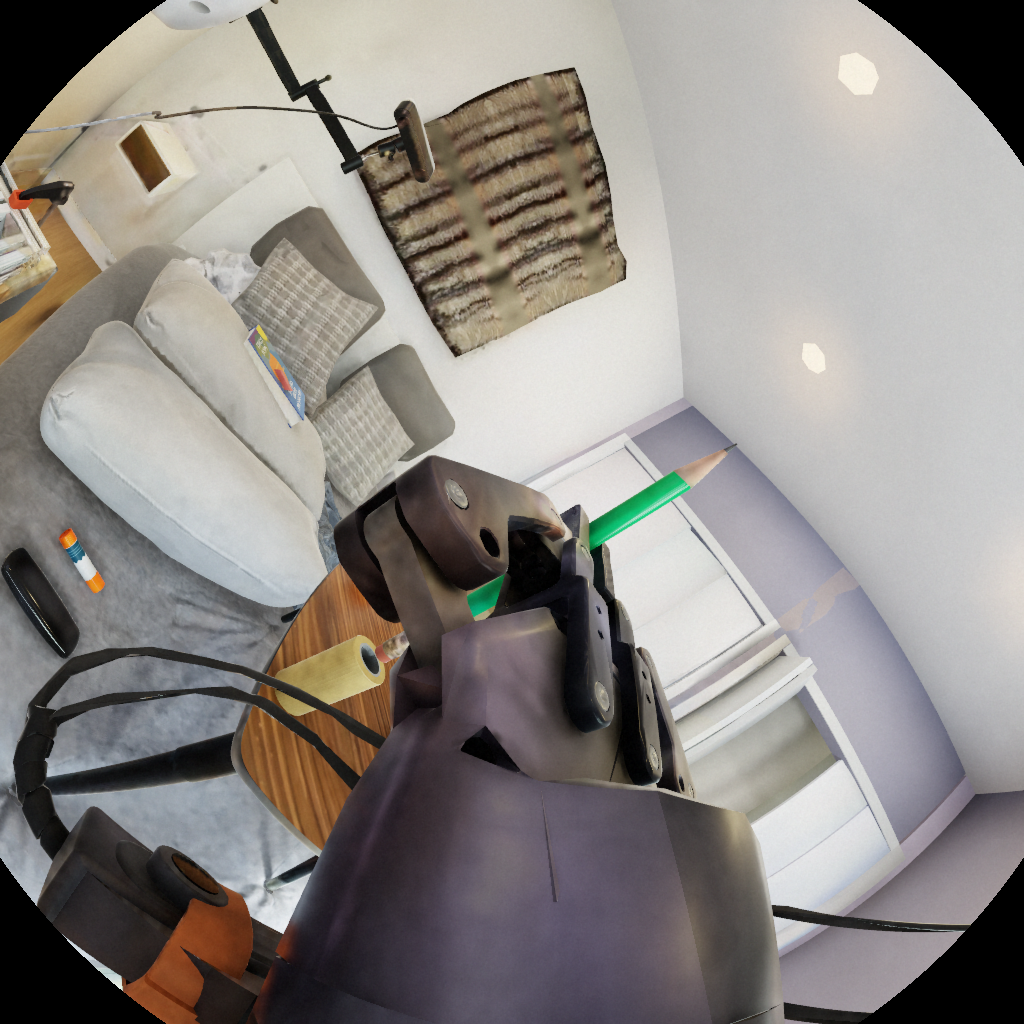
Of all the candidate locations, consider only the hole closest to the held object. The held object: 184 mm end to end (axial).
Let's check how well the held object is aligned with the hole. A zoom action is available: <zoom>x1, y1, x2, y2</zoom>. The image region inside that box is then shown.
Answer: <zoom>330, 610, 430, 710</zoom>
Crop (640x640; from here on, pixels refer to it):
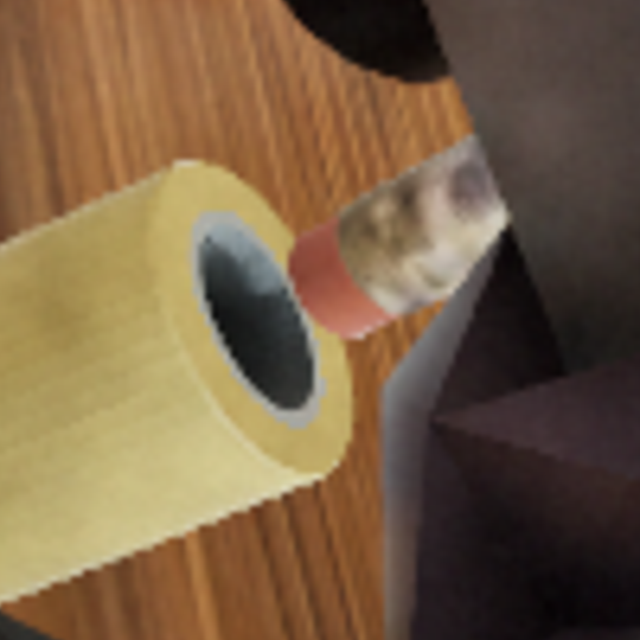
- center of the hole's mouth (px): (257, 317)
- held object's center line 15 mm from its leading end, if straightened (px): (487, 217)
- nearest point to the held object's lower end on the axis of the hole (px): (321, 289)
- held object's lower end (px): (323, 290)
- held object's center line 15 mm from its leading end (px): (461, 213)
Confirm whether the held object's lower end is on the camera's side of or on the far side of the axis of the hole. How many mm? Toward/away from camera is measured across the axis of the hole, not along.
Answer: far side, 0.1 mm
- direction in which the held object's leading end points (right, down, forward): [-0.82, 0.53, 0.23]
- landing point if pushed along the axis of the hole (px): (258, 318)
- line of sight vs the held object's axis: 52°
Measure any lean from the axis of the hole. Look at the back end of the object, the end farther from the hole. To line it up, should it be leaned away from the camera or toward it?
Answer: Away
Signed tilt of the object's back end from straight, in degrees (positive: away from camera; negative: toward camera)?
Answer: -13°
